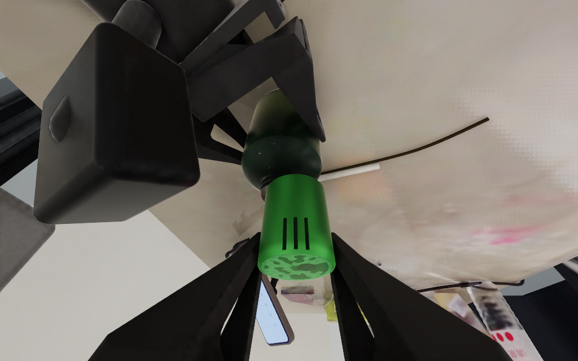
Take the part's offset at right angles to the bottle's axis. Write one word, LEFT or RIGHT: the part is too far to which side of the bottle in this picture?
RIGHT

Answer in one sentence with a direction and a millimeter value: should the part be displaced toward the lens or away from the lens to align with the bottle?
It should be displaced 8 mm away from the lens.

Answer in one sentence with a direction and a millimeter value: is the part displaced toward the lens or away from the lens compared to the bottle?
It is displaced 8 mm toward the lens.

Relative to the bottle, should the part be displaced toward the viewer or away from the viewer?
Away from the viewer
